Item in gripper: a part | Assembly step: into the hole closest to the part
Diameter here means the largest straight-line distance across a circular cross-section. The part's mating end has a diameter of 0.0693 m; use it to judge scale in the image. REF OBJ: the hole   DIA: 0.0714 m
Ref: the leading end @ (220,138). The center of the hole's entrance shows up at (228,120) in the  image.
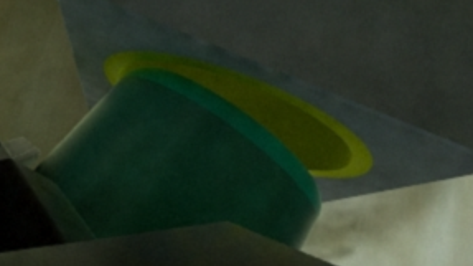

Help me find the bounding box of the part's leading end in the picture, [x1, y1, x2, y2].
[131, 63, 324, 209]
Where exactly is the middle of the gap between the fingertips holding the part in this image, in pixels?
(126,248)
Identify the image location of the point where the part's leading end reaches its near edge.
(235,103)
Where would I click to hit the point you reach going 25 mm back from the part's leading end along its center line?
(168,211)
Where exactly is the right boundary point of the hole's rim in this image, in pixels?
(346,166)
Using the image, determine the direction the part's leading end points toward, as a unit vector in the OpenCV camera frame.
[0.60, -0.75, 0.27]
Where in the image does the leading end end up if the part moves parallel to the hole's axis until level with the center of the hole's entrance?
(229,114)
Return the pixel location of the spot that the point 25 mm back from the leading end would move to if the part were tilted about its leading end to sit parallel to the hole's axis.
(188,223)
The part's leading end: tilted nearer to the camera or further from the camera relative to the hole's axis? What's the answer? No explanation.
further
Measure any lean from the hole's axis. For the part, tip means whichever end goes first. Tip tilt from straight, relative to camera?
2° away from the camera.
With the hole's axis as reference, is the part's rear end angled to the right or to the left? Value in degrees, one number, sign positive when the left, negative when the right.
+14
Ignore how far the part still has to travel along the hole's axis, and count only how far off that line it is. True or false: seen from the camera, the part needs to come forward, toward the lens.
False
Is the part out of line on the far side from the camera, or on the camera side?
On the camera side, 7 mm.
